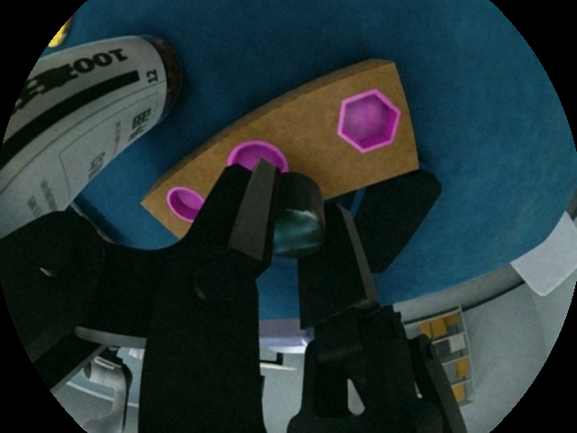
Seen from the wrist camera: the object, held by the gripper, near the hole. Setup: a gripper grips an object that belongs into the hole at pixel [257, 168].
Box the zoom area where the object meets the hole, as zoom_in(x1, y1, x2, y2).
zoom_in(160, 50, 420, 310)
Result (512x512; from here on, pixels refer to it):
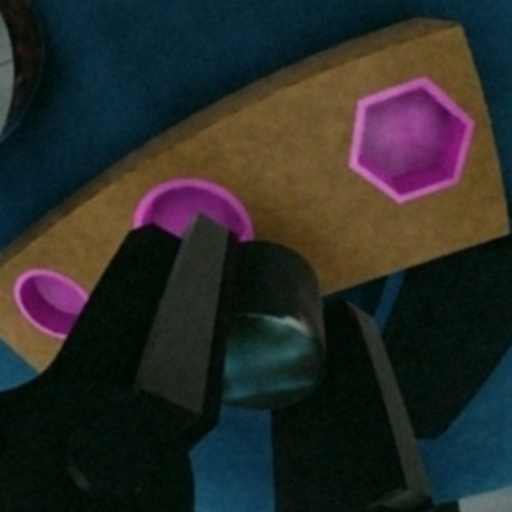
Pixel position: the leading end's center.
(257, 292)
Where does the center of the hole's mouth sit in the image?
(192, 234)
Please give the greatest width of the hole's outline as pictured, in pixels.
105
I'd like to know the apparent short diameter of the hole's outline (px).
87
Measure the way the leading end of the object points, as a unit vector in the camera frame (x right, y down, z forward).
[0.07, -0.70, 0.71]
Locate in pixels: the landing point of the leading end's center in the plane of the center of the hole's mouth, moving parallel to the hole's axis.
(266, 207)
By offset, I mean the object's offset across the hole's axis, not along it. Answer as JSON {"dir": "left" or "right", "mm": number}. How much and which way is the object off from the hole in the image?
{"dir": "right", "mm": 16.5}
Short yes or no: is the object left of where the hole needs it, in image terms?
No
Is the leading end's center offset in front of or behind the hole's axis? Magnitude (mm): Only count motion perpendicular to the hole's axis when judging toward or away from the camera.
12.9 mm in front
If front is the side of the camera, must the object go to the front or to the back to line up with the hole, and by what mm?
To the back, 12.9 mm.
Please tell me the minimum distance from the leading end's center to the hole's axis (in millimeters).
20.9
